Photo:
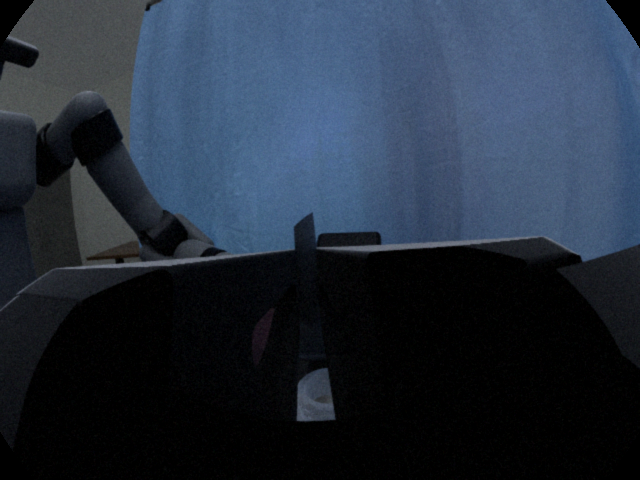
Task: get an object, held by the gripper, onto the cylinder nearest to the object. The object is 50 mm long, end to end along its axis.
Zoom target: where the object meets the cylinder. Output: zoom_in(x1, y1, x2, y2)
zoom_in(140, 190, 420, 470)
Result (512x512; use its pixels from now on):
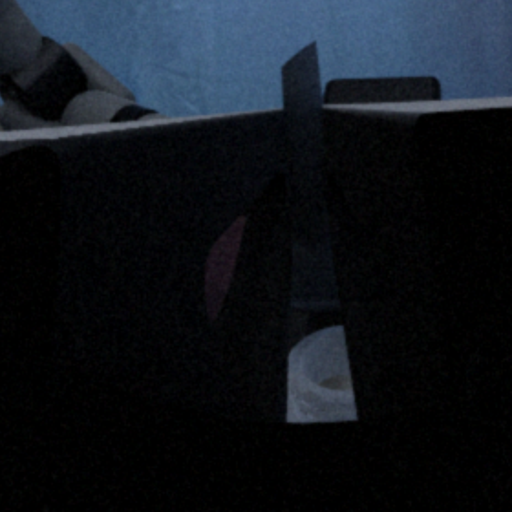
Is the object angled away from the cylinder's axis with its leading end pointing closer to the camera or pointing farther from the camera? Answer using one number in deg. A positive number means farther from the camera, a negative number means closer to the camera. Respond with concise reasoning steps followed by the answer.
If it were straight, the object would be seen about 56° from end-on
It's seen about 57° from end-on
Its top leans 57 - 56 = 1° farther from the camera, so its leading end points closer to the camera
Final answer: -1
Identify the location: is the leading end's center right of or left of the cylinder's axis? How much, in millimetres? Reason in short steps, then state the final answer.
Leading end at (317, 281), cylinder at (345, 358)
Gap along the axis ≈ 15.5 mm
Pushed straight on, it lands at (323, 335)
Its miss has a component of 19.6 px left
Scale that way ≈ 4.6 px/mm
Offset = 19.6 / 4.6 = 4.3 mm
Final answer: left, 4.3 mm
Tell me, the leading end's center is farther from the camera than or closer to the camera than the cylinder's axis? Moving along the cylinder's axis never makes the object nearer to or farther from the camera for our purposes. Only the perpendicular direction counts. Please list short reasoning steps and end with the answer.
Leading end at (317, 281), cylinder at (345, 358)
Gap along the axis ≈ 15.5 mm
Pushed straight on, it lands at (323, 335)
Its miss has a component of 24.9 px farther from the camera
Scale that way ≈ 2.96 px/mm
Offset = 24.9 / 2.96 = 8.4 mm
Final answer: farther
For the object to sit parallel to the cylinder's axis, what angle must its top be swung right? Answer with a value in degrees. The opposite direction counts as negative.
-1
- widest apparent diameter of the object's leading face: 108 px
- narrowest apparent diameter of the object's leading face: 57 px
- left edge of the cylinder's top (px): (285, 362)
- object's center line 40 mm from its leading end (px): (301, 93)
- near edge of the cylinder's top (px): (350, 401)
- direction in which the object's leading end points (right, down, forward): [0.06, 0.98, 0.18]
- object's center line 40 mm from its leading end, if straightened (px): (299, 94)
